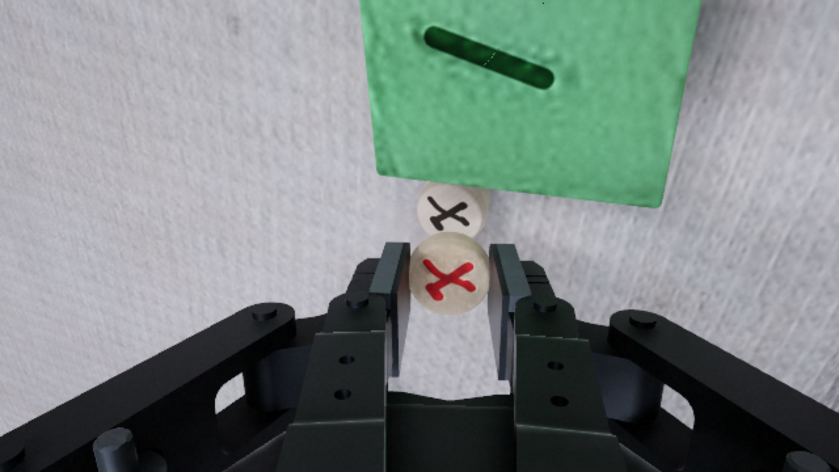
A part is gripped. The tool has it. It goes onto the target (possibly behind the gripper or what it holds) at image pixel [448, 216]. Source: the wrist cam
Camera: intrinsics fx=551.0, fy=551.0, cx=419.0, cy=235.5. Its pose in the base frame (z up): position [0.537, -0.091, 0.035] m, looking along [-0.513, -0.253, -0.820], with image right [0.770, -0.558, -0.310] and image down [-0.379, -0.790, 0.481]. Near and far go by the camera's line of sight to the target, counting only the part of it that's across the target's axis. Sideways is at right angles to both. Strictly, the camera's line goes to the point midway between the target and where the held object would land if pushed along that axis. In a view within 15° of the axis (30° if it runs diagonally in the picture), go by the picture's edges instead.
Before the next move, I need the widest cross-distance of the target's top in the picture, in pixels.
68
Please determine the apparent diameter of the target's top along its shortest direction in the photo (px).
58
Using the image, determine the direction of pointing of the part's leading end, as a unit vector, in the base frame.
[-0.29, 0.03, -0.96]
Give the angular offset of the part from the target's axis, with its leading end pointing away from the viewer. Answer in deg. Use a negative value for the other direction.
13.8
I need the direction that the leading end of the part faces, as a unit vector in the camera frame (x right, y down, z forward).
[0.06, -0.37, 0.93]
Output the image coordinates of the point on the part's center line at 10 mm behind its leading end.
[449, 281]
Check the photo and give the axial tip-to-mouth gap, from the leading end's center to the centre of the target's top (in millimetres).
27
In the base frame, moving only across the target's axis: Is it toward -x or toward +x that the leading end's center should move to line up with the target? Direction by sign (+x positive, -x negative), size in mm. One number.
-5
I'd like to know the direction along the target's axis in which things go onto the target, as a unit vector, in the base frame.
[0.00, 0.00, -1.00]
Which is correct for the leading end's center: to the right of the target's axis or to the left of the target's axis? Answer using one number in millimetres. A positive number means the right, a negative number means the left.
8
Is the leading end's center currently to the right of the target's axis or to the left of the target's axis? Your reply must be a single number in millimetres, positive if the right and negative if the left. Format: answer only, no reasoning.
8
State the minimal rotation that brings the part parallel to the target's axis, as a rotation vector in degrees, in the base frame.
[-2, -17, 0]
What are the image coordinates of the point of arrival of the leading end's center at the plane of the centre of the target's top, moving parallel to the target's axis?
[470, 225]
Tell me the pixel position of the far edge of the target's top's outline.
[435, 241]
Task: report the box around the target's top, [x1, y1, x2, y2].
[416, 184, 481, 245]
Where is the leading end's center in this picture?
[449, 266]
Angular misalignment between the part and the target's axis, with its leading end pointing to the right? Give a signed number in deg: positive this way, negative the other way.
-10.1
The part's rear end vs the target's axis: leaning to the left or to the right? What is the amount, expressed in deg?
10.1° right
